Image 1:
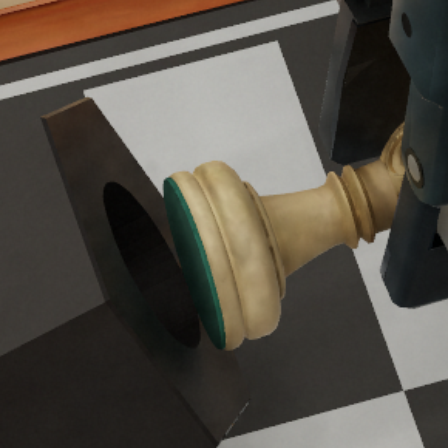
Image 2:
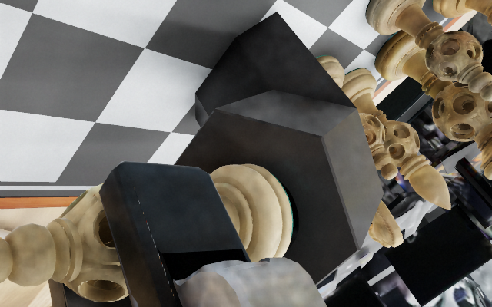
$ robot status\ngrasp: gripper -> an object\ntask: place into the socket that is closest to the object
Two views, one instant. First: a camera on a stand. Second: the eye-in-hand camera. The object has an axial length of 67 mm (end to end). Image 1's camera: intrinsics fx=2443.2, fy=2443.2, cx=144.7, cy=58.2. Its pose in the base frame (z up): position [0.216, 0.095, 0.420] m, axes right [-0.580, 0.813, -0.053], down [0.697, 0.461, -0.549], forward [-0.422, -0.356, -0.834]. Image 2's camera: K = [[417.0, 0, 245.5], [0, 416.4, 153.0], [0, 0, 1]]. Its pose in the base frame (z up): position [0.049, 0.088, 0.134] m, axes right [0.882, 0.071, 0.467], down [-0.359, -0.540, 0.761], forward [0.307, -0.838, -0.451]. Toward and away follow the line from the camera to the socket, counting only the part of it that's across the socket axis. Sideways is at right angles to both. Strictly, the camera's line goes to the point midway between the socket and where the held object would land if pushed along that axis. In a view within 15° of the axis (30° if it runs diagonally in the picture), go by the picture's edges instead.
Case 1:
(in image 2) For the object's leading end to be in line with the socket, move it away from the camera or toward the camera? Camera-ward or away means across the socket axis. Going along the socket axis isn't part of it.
away

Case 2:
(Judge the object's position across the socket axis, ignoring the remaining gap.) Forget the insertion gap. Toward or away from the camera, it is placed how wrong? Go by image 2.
Too much toward the camera

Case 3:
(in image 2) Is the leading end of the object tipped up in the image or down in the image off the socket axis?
down

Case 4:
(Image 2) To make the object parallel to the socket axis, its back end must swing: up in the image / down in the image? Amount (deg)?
down, 21°

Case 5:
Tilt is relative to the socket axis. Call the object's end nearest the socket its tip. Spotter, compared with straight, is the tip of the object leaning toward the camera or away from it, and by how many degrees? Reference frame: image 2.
Toward the camera, 3°

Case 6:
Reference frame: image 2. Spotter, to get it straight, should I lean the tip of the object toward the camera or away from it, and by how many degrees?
Away from the camera, 3°
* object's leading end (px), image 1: x=190, y=266
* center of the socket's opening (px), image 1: x=152, y=263
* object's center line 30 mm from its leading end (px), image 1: x=376, y=201
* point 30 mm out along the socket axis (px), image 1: x=325, y=173
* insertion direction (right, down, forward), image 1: [-0.86, 0.46, 0.21]
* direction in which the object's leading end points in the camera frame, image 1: [-0.94, 0.31, -0.12]
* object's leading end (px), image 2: x=253, y=215
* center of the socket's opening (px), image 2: x=250, y=213
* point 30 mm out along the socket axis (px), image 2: x=194, y=263
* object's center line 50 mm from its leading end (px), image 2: x=71, y=245
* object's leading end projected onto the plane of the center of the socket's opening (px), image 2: x=261, y=207
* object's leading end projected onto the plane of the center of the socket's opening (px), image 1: x=157, y=283

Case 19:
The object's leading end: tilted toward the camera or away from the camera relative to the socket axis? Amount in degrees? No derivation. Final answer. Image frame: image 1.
toward, 20°

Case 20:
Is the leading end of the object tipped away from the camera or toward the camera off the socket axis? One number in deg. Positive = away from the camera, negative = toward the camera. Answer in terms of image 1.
-20
